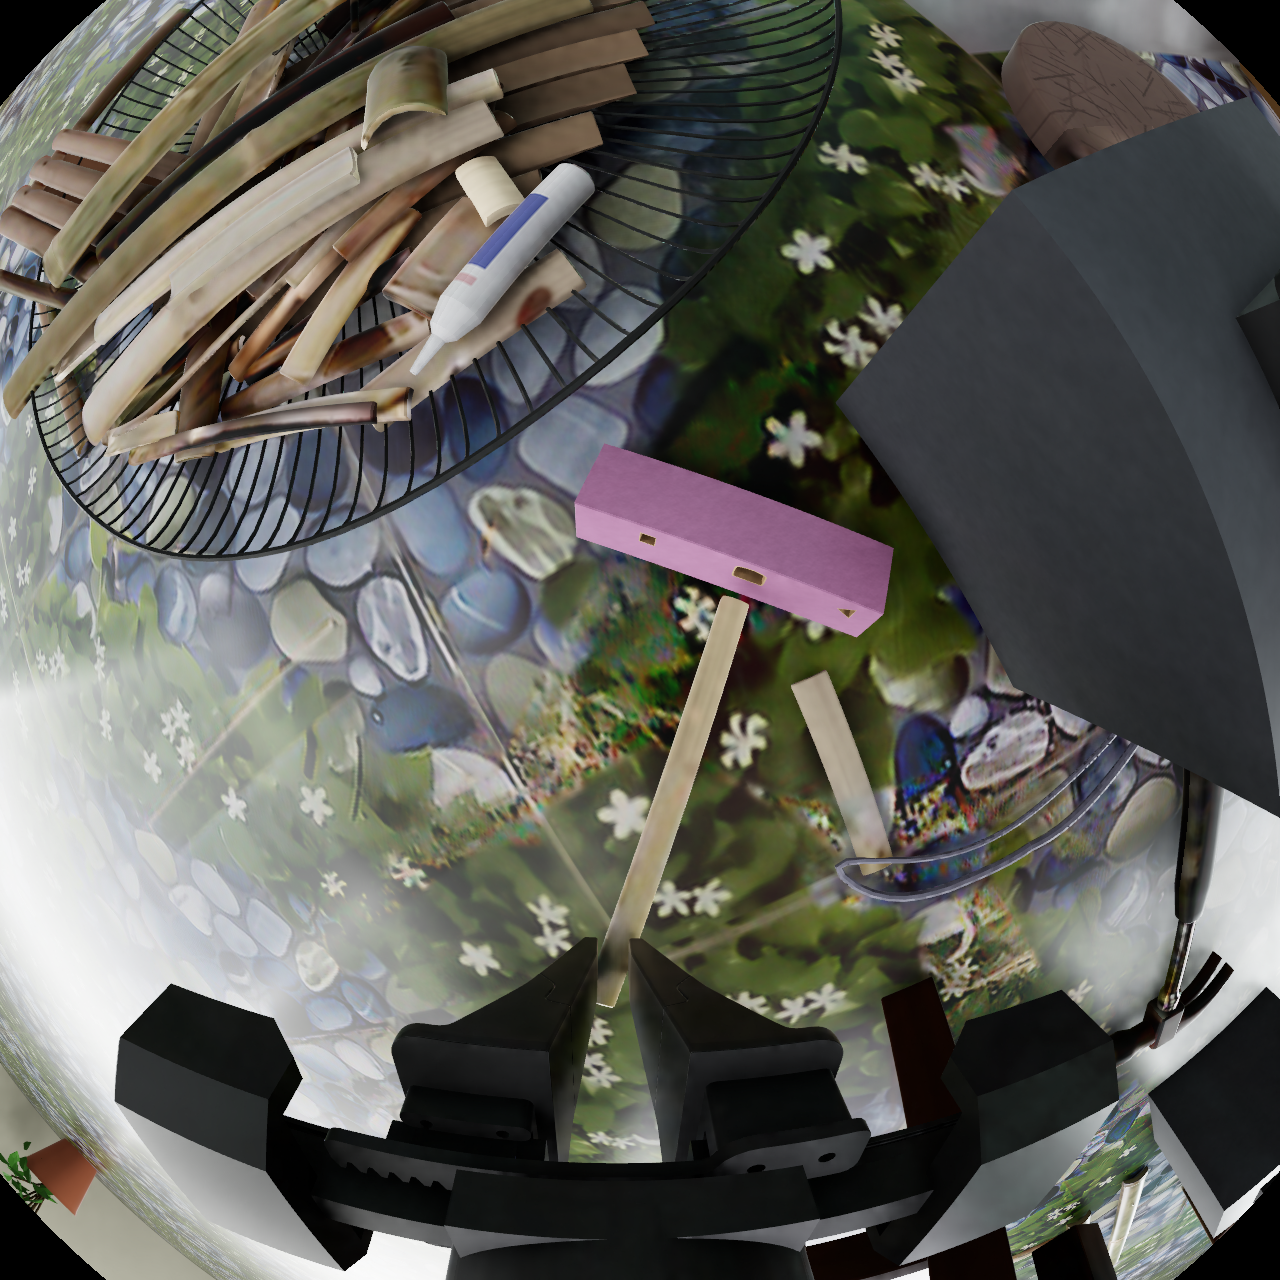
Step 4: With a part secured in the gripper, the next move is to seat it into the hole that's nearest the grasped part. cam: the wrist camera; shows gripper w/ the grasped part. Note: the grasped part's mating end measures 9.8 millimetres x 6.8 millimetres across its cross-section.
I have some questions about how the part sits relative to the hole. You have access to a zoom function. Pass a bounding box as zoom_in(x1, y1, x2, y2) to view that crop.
zoom_in(650, 560, 820, 730)
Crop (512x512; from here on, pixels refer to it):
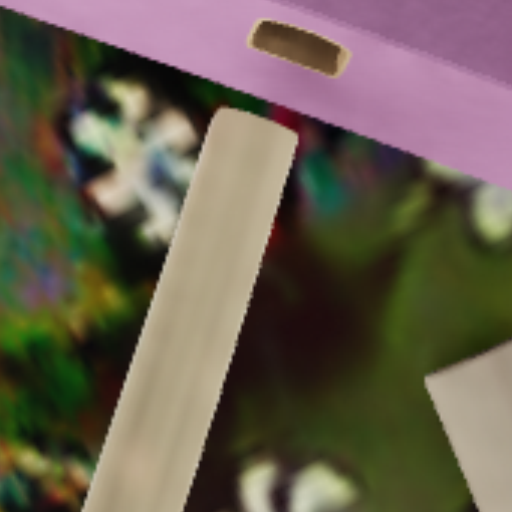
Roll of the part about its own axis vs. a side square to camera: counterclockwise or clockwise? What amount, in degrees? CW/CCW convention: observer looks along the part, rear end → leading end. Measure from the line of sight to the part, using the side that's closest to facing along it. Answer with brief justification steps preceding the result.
Across its leading end, its midline runs from x=216, y=109 to x=296, y=139
Square to the camera, that would run from x=215, y=111 to x=297, y=137
So it's rolled about 7° clockwise
Answer: Clockwise, 7 deg
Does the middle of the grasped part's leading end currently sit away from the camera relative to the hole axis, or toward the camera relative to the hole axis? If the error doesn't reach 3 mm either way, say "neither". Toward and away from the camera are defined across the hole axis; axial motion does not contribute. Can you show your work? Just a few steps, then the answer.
Leading end at x=256, y=124, hole at x=299, y=46
Gap along the axis ≈ 7.9 mm
Pushed straight in, it lands at x=274, y=66
Its miss has a component of 26.1 px away from the camera
Scale that way ≈ 4.33 px/mm
Offset = 26.1 / 4.33 = 6.0 mm
Answer: Away
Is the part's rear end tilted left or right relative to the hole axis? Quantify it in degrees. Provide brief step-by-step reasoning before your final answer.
Leading end at x=256, y=124
30 mm back along its center line: x=182, y=365
If it were straight, that would be at x=180, y=365
The difference has a component of 1.5 px right
At about 9.38 px/mm, that's 1.5 / 9.38 = 0.2 mm
Its rear end leans asin(0.2 / 30) = 0° that way
Answer: 0 deg
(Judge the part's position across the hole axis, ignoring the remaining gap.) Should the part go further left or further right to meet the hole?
right
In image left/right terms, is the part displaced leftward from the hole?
Yes
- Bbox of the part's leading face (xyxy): [211, 102, 299, 148]
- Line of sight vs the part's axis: 63 deg
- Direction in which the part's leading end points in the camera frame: [0.33, -0.88, 0.35]
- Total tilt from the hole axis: 0 deg
